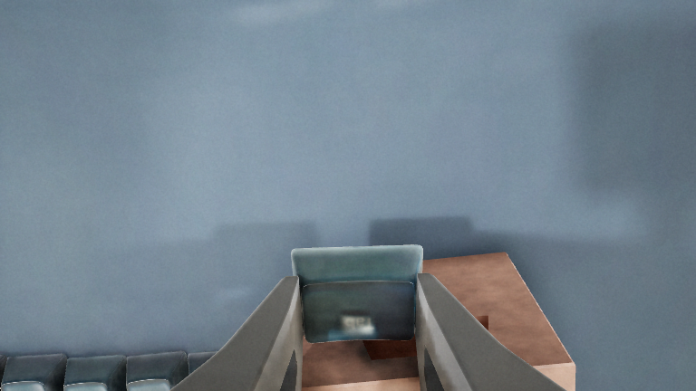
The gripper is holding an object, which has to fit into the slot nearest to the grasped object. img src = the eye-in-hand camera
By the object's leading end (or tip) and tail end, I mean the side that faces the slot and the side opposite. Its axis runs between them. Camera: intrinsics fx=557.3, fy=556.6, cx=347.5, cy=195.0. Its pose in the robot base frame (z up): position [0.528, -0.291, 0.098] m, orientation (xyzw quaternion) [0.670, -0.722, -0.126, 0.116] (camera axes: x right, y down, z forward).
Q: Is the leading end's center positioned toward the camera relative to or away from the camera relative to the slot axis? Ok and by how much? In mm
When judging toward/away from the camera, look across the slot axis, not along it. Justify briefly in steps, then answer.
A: Leading end at [359, 330], slot at [425, 337]
Gap along the axis ≈ 4.9 mm
Pushed straight in, it lands at [361, 349]
Its miss has a component of 6.2 px toward the camera
Scale that way ≈ 2.71 px/mm
Offset = 6.2 / 2.71 = 2.3 mm
=> 2.3 mm toward
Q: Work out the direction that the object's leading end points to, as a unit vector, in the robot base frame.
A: [-1.00, 0.04, -0.05]
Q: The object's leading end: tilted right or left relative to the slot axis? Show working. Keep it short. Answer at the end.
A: Leading end at [359, 330]
10 mm back along its center line: [358, 290]
If it were straight, that would be at [354, 289]
The difference has a component of 3.9 px right
At about 4.8 px/mm, that's 3.9 / 4.8 = 0.8 mm
Its tail end leans asin(0.8 / 10) = 5° that way, so its leading end points left
=> left
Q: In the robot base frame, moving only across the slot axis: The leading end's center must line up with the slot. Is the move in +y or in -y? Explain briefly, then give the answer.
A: Move right ≈ 14.1 mm, along [0.04, -1.00, 0.02]
Move away from the camera ≈ 2.3 mm, along [0.00, -0.02, -1.00]
y: 14.1 × -1.0 + 2.3 × -0.02 = -14.1 mm
=> -y
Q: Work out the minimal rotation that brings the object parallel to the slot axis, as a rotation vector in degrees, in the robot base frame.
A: [0, 3, 5]
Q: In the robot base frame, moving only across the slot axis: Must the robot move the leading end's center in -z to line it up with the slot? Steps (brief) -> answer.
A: Move right ≈ 14.1 mm, along [0.04, -1.00, 0.02]
Move away from the camera ≈ 2.3 mm, along [0.00, -0.02, -1.00]
z: 14.1 × 0.02 + 2.3 × -1.0 = -2.0 mm
=> yes
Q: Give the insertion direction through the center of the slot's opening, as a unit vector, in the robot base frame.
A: [-1.00, -0.04, 0.00]
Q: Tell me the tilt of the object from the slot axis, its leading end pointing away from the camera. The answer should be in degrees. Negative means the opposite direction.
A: 3
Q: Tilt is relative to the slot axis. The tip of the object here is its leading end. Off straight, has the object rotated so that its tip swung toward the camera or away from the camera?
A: Away from the camera
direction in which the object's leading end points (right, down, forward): [0.03, 0.92, 0.38]
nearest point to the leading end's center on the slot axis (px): [424, 318]
